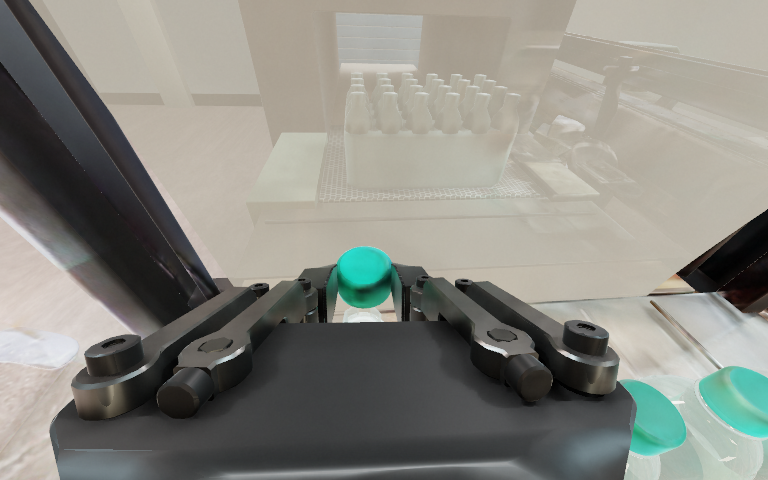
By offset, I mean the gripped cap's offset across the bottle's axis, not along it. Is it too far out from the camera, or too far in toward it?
Too far out from the camera, 2.7 mm.
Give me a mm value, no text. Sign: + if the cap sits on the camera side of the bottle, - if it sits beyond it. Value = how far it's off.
-2.7
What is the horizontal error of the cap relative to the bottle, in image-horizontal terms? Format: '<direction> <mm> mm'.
right 2.2 mm
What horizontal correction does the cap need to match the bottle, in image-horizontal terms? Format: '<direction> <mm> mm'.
left 2.2 mm
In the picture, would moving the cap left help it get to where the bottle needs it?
Yes
